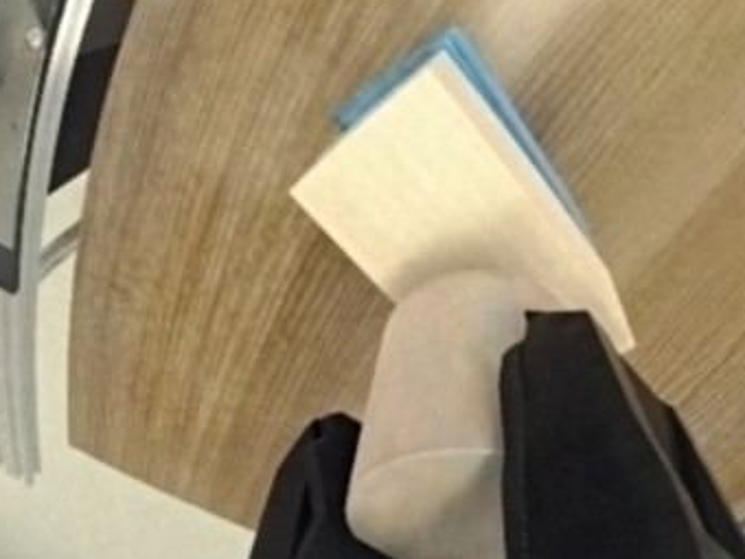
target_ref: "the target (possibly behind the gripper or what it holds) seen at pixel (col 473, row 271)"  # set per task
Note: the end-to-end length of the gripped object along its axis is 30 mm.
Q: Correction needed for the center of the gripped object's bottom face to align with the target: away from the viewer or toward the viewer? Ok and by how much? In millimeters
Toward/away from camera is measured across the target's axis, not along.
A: toward, 5.0 mm
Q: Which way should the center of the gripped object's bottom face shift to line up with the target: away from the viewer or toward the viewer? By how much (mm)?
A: toward, 5.0 mm
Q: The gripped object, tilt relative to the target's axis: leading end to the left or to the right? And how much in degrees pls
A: right, 1 degree
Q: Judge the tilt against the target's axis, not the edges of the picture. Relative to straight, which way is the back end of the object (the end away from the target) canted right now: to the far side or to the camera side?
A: Far side
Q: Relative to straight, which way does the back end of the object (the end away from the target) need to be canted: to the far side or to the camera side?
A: Camera side
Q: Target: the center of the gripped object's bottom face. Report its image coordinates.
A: (481, 350)
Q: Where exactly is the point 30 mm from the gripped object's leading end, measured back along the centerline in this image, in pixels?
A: (474, 531)
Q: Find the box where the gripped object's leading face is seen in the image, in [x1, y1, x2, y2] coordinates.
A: [384, 268, 579, 416]
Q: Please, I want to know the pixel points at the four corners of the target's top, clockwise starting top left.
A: (282, 189), (428, 66), (639, 349), (507, 421)
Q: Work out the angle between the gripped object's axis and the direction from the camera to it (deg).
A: 41 degrees
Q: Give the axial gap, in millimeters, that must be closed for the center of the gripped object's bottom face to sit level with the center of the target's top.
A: 14.8 mm
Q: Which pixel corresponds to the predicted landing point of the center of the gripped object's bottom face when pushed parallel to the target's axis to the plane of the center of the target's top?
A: (483, 298)
